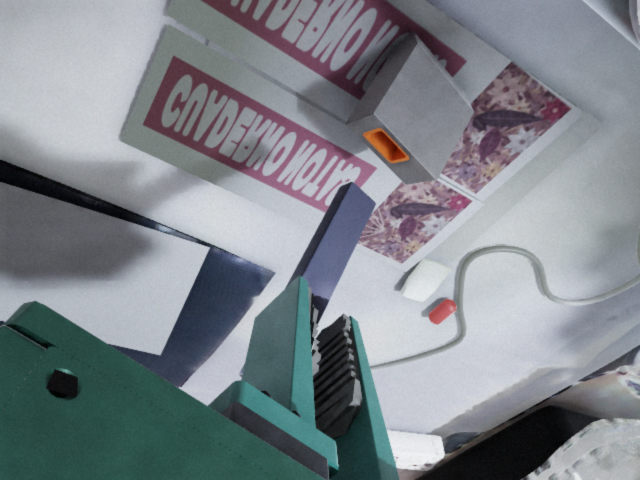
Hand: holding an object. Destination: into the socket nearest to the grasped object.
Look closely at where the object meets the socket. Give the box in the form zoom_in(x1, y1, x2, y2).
zoom_in(220, 90, 450, 320)
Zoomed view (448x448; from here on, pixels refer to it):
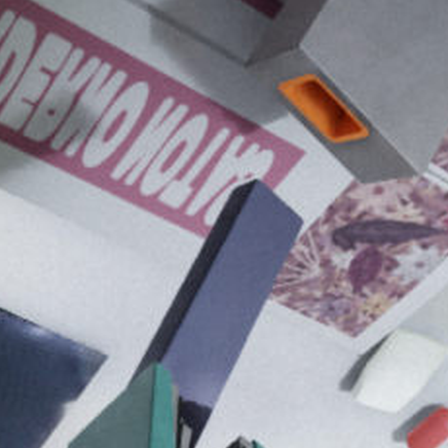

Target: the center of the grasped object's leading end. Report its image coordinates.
(269, 203)

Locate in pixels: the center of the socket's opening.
(323, 109)

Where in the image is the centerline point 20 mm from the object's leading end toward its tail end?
(233, 273)

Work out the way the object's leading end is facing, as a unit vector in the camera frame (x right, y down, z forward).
[0.42, -0.79, 0.44]

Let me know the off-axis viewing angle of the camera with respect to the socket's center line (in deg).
58.8

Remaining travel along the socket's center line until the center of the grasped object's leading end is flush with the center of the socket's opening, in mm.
29.4 mm

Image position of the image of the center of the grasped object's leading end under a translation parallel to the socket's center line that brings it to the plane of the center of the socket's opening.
(328, 106)

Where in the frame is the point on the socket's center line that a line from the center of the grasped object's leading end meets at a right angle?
(265, 206)

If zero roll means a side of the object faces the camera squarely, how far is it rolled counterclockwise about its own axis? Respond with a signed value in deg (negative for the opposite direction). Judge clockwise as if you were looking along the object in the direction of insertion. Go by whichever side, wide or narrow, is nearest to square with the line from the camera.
-26.5

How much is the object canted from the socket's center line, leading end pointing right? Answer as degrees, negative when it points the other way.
-3.3

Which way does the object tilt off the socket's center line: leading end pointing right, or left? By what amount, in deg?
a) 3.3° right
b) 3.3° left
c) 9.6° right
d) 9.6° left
b

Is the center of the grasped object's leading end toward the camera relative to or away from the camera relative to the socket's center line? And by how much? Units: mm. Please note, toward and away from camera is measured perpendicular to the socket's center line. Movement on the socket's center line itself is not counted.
2.5 mm toward

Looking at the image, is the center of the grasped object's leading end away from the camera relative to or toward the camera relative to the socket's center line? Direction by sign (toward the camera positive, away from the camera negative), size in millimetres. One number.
2.5

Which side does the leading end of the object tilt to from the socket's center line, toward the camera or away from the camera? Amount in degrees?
8.3° away

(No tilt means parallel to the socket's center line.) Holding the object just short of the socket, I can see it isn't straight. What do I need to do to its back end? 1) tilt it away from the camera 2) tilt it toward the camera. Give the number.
1
